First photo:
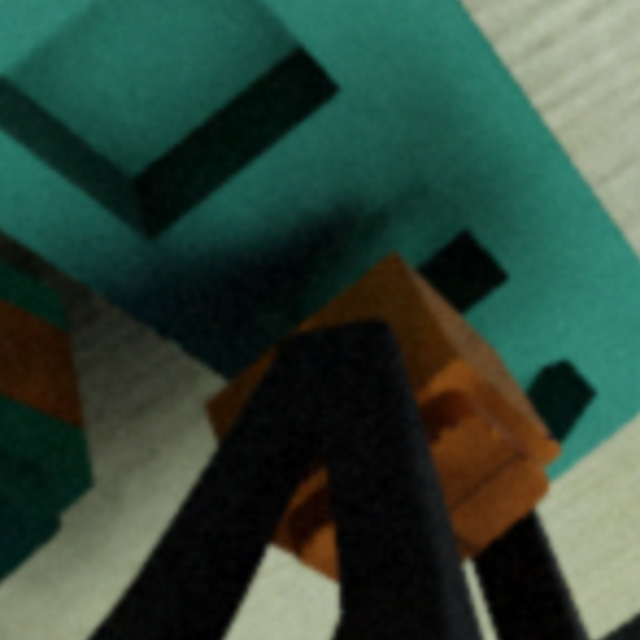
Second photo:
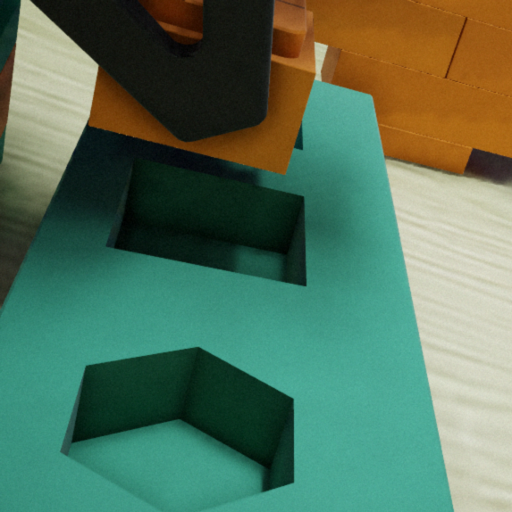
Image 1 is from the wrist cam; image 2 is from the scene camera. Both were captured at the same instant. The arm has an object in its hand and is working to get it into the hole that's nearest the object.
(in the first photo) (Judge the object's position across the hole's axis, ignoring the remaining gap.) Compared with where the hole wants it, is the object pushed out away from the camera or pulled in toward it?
Pulled in
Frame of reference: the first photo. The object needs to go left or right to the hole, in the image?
Right
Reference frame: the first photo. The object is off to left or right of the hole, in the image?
Left
